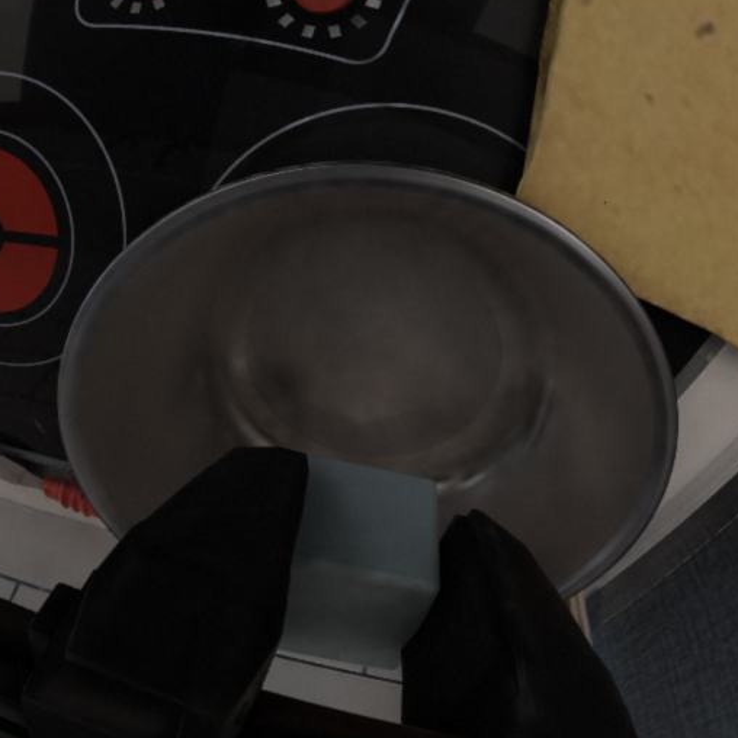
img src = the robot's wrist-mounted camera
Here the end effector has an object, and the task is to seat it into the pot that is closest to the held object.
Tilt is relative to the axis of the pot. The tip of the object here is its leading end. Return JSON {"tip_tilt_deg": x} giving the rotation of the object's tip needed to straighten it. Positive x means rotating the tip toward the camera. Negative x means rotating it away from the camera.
{"tip_tilt_deg": 6}
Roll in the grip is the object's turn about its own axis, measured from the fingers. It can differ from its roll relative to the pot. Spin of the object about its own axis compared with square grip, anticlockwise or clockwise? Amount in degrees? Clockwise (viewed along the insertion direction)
anticlockwise, 10 degrees
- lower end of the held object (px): [355, 514]
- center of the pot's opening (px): [359, 502]
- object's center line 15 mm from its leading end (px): [347, 577]
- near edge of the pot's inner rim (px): [391, 188]
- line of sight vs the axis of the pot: 48 degrees
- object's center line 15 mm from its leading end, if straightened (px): [348, 583]
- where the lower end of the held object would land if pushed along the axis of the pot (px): [357, 503]
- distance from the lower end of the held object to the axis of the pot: 0.4 mm
